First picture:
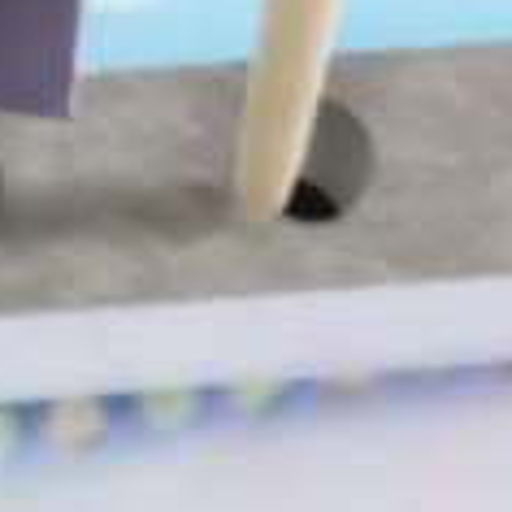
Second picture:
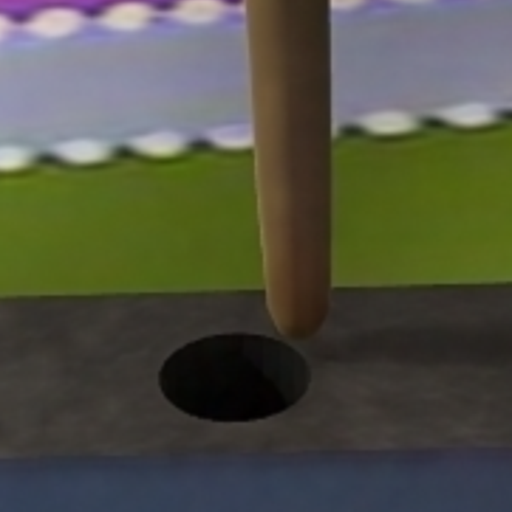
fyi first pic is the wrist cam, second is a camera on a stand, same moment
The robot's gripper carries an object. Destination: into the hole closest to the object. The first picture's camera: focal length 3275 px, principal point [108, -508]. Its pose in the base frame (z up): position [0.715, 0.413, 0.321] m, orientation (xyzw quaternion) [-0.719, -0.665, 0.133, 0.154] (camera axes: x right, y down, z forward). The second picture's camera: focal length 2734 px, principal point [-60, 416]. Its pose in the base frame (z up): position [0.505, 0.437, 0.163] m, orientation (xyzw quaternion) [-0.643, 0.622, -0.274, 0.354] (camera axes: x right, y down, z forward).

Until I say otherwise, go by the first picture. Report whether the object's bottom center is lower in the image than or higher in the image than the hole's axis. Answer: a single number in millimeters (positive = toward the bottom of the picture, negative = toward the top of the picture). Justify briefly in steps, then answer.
Bottom at [260, 199], hole at [311, 158]
Gap along the axis ≈ 1.5 mm
Pushed straight in, it lands at [259, 203]
Its miss has a component of 44.9 px toward the bottom of the picture
Scale that way ≈ 12.07 px/mm
Offset = 44.9 / 12.07 = 3.7 mm
So: 3.7
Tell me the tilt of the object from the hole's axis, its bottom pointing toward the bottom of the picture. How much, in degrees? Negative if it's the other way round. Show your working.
Bottom at [260, 199]
30 mm back along its center line: [284, 68]
If it were straight, that would be at [283, 118]
The difference has a component of 50.5 px toward the top of the picture
At about 13.36 px/mm, that's 50.5 / 13.36 = 3.8 mm
Its upper end leans asin(3.8 / 30) = 7° that way, so its bottom points toward the bottom of the picture
So: 7
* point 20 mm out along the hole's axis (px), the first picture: [329, 104]
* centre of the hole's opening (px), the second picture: [234, 376]
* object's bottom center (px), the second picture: [300, 329]
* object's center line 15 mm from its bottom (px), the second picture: [295, 164]
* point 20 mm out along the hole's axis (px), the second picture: [227, 131]
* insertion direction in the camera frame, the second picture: [0.09, 0.80, 0.60]
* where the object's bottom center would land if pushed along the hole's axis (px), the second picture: [300, 347]
